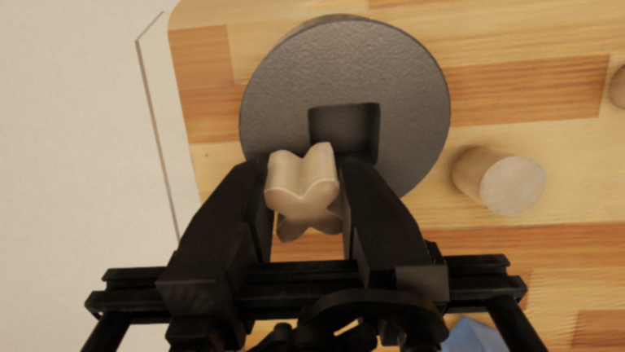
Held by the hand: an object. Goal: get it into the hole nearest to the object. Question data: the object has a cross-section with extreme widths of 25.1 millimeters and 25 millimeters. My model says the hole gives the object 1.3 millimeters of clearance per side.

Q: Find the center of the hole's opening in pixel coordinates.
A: (344,138)
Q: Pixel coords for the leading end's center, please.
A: (306,171)
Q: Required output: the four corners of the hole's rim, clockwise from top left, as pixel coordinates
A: (306,106), (381,101), (377,166), (311,170)
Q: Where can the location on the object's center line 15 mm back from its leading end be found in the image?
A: (306,194)
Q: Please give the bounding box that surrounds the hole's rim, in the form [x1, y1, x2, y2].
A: [306, 101, 381, 170]
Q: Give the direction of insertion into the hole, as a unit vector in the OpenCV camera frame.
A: [-0.02, -0.54, 0.84]
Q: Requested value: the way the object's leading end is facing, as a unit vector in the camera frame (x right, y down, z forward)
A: [-0.01, -0.56, 0.83]
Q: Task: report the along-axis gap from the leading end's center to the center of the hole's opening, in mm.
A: 2.1
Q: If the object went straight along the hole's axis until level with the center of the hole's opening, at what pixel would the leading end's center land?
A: (306,168)
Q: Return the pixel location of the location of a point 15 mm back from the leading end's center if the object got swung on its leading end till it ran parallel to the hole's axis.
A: (306,193)
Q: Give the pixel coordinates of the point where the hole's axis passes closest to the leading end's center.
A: (344,140)
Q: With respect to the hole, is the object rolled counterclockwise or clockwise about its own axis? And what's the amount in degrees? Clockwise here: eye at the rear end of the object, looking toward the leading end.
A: 8° counterclockwise
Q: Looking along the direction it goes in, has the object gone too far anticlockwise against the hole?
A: Yes
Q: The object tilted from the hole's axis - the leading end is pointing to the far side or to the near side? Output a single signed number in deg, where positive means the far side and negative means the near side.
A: -1
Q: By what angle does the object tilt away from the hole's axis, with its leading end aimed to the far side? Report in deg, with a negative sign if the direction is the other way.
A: -1
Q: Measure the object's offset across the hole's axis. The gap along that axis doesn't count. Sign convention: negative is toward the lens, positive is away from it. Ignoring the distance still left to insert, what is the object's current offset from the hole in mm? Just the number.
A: 11.7
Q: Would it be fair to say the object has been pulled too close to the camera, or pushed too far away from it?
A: pushed
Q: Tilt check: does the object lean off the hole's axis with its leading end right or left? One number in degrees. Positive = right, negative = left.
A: 0
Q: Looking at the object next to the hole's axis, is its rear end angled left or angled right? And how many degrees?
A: 0°
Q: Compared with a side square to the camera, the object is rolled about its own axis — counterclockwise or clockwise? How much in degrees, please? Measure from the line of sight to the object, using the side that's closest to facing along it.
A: 13° counterclockwise
